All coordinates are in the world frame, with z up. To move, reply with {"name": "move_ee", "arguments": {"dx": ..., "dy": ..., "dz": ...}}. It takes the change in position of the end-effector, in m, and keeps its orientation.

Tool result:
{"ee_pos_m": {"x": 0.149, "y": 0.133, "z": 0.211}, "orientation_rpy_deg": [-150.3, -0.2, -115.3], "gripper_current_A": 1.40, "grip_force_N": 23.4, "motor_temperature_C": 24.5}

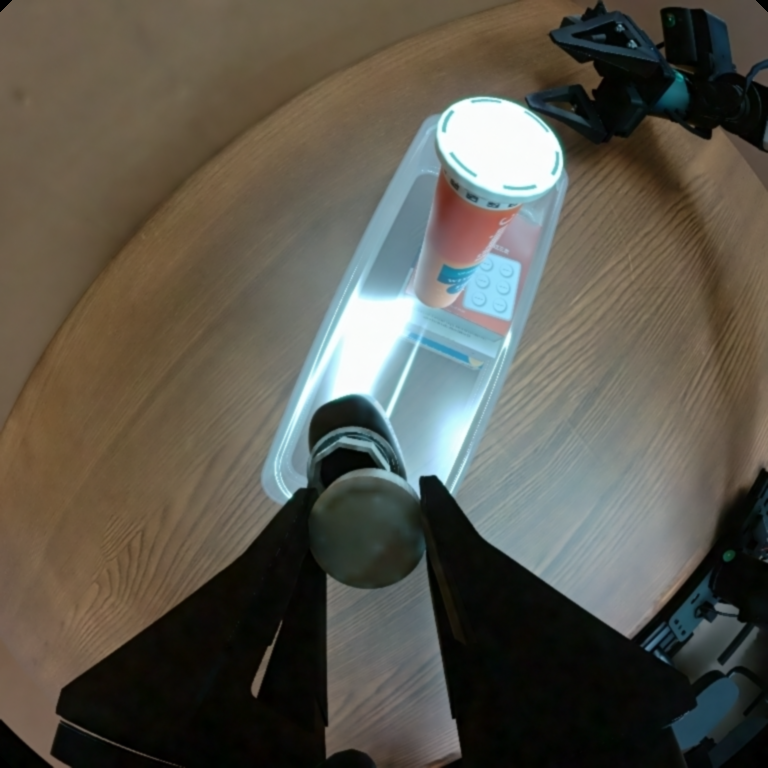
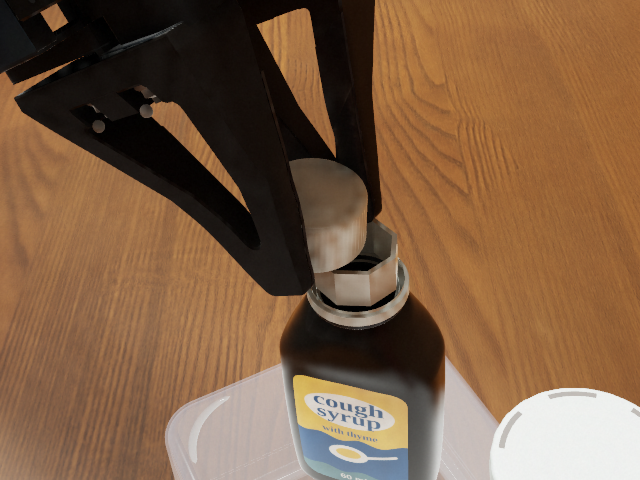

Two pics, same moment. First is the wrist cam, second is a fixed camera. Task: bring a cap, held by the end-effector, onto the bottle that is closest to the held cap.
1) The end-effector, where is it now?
{"x": 0.149, "y": 0.133, "z": 0.211}
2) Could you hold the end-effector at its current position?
{"name": "move_ee", "arguments": {"dx": 0.000, "dy": 0.000, "dz": 0.000}}
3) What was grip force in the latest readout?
23.4 N
